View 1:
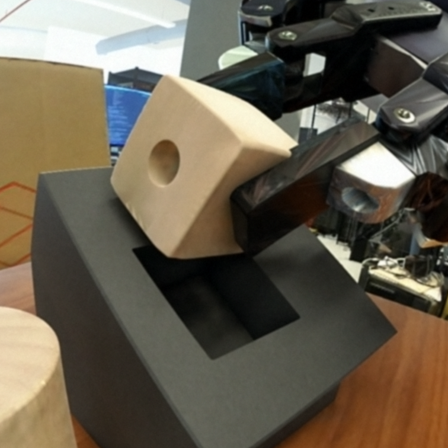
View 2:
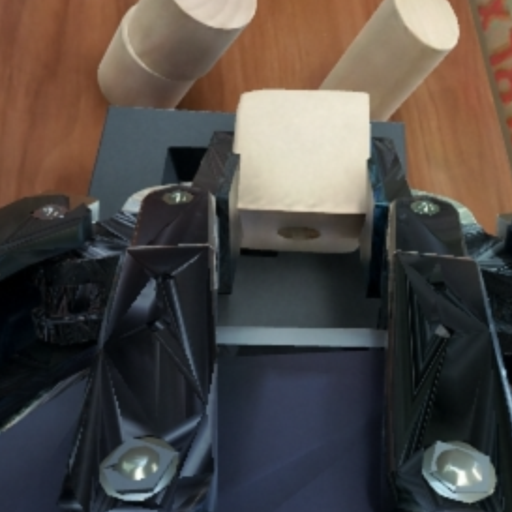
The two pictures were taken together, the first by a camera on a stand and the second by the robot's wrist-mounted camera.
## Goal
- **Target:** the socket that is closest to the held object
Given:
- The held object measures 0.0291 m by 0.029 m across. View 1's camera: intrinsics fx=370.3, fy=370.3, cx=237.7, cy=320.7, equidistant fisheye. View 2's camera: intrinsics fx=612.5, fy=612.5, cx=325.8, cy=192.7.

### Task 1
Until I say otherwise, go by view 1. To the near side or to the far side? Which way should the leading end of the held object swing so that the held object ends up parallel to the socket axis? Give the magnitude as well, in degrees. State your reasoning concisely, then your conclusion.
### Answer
Leading end at (179, 217)
30 mm back along its center line: (243, 116)
If it were straight, that would be at (231, 113)
The difference has a component of 4.0 px to the far side
At about 1.36 px/mm, that's 4.0 / 1.36 = 2.9 mm
Its tail end leans asin(2.9 / 30) = 6° that way, so its leading end points to the near side
Answer: 6° to the far side
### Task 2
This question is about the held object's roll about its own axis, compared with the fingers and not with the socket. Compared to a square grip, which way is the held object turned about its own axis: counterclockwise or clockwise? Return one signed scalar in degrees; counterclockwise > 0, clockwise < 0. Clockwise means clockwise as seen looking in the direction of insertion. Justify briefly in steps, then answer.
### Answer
Across its leading end, its midline runs from (152, 183) to (211, 258)
Square in the fingers, that would run from (152, 183) to (212, 258)
So it's rolled about 1° clockwise
Answer: -1
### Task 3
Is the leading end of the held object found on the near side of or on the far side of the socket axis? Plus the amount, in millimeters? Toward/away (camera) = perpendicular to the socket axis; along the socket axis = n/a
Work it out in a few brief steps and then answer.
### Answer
View 1: leading end at (179, 217), socket at (220, 284)
View 2: leading end at (299, 197), socket at (220, 198)
Let g be the gap along the axis, d the offset away from view 1's camera, and s the offset to the right in view 1
s ≈ -16.3 mm
In view 1 it looks 8.7 mm out along the axis: 0.76 g + 0.64 d + 0.08 s = 8.7
In view 2 it looks -3.5 mm out along the axis: 0.48 g - 0.82 d - 0.32 s = -3.5
Solving: g = 2.8 mm, d = 12.3 mm
Answer: 12.3 mm to the far side
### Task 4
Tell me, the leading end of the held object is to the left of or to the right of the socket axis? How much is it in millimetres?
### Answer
16.3 mm left
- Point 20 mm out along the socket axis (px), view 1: (262, 220)
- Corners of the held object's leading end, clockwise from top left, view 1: (106, 182), (191, 186), (249, 254), (164, 264)
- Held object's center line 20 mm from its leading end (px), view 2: (301, 165)
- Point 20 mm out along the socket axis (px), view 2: (213, 157)
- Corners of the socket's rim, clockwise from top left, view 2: (168, 143), (284, 150), (277, 257), (149, 251)
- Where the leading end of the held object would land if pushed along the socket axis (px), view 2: (299, 202)
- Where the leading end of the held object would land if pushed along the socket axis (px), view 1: (176, 225)
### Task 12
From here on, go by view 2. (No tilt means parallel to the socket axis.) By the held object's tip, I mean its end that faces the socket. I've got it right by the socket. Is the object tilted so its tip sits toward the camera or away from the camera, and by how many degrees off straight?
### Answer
Tip away from the camera, 7°
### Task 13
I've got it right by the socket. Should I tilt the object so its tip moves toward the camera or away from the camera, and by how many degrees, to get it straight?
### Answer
Tip toward the camera, 7°
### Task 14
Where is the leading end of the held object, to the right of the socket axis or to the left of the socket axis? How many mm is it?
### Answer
20.2 mm right
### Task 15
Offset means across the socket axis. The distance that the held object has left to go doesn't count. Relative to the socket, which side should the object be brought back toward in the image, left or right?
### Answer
Left
